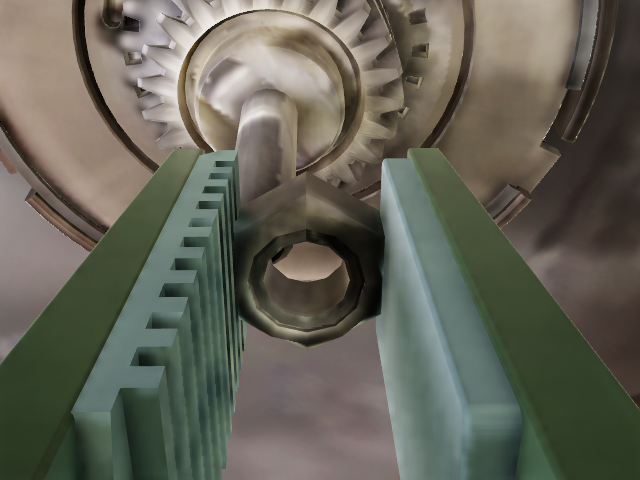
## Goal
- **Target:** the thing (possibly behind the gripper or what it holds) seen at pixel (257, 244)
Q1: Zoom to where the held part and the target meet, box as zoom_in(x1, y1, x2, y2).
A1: zoom_in(200, 110, 490, 400)
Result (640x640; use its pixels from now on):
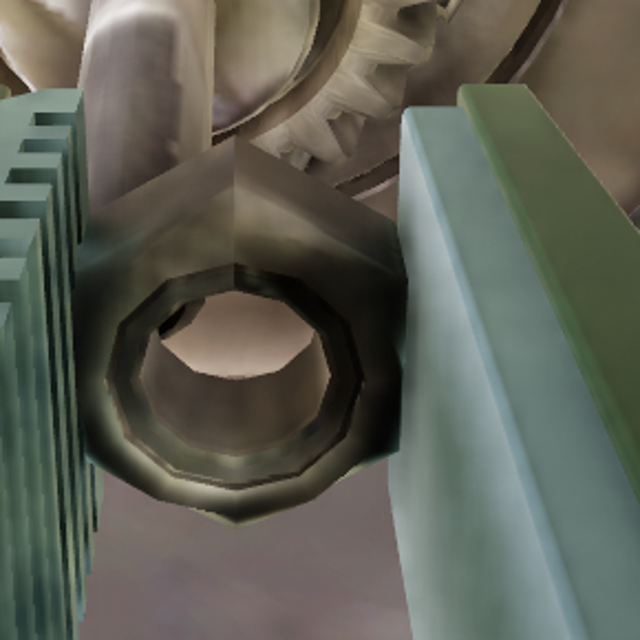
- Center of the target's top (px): (126, 297)
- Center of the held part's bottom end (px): (236, 304)
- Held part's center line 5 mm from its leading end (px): (235, 348)
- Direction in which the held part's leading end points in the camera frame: [-0.01, -0.44, 0.90]
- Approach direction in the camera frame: [-0.01, -0.61, 0.79]
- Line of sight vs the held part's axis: 27 degrees
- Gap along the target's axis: 3 mm
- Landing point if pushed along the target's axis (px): (236, 271)

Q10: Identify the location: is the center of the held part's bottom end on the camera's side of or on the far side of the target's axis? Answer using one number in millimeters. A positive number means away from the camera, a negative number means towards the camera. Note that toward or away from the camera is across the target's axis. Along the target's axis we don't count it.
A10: -2

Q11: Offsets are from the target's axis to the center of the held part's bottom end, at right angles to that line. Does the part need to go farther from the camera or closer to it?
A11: Farther from the camera, by 2 mm.

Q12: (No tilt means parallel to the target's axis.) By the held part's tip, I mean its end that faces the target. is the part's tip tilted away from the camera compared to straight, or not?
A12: yes

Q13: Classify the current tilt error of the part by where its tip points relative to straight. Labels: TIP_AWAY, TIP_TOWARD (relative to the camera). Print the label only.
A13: TIP_AWAY

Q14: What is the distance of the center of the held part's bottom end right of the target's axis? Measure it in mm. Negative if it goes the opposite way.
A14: +6

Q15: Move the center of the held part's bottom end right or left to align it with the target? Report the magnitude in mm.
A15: Left, 6 mm
